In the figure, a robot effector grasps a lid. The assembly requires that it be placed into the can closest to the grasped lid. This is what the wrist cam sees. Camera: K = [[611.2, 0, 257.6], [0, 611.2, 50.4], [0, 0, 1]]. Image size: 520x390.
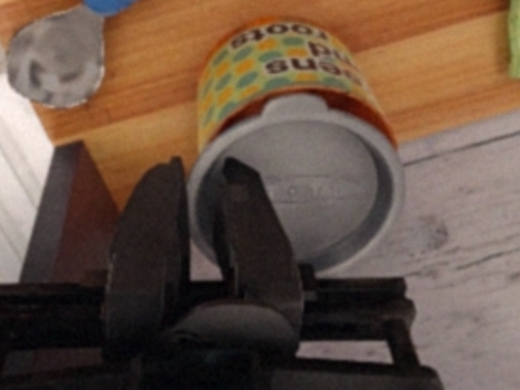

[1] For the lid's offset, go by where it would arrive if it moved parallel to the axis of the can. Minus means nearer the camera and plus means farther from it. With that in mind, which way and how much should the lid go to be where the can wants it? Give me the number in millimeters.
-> +1.3 mm
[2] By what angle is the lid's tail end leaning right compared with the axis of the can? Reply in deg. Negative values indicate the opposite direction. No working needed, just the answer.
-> 0
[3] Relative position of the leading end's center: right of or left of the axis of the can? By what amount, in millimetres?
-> 3.5 mm left
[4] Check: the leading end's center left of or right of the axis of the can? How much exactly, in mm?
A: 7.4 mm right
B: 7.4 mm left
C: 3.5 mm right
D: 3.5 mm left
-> D
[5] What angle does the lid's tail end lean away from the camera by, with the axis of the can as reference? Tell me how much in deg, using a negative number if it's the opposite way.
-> 0
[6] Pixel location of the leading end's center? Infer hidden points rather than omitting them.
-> x=292, y=190
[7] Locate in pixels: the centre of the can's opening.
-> x=300, y=172
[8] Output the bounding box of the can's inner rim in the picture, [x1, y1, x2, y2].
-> [203, 89, 393, 244]
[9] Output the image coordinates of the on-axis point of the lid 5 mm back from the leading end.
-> x=294, y=201
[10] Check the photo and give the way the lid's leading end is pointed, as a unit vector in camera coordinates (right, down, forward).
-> [-0.08, -0.45, 0.89]
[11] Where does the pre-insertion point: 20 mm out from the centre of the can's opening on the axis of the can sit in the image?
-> x=310, y=216
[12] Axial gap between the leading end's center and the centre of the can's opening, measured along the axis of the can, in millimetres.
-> 9.0 mm
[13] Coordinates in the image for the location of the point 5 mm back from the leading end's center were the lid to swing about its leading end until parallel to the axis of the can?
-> x=295, y=201
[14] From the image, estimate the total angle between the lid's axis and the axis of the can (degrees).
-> 1
